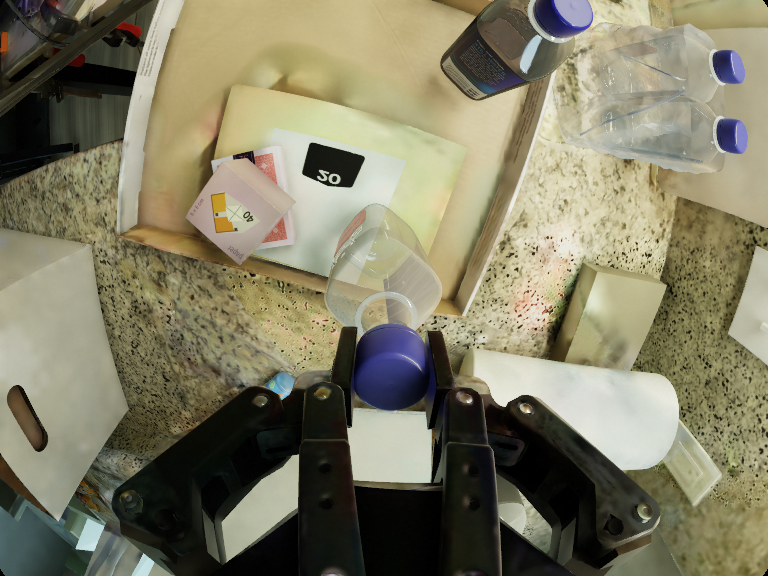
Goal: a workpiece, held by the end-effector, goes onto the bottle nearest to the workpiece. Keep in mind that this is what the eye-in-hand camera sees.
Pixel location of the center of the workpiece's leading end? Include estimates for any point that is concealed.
(391, 352)
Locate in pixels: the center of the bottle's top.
(388, 340)
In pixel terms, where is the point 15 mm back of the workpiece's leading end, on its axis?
(391, 374)
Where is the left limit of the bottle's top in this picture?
(364, 342)
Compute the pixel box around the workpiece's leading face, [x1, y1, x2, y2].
[356, 322, 425, 378]
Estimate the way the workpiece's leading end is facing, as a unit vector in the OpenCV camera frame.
[0.01, -0.41, 0.91]
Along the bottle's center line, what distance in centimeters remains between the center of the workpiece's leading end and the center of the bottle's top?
1.74 cm
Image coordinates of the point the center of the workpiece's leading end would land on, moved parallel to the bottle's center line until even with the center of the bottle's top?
(388, 330)
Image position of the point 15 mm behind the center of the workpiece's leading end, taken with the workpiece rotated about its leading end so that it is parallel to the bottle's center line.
(393, 374)
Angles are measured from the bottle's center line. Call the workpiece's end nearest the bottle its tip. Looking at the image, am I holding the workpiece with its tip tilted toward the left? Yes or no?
No
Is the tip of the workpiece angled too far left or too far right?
Too far right
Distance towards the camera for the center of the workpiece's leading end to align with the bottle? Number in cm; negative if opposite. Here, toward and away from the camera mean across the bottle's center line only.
-0.53
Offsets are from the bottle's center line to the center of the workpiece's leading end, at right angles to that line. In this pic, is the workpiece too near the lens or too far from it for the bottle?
Too near
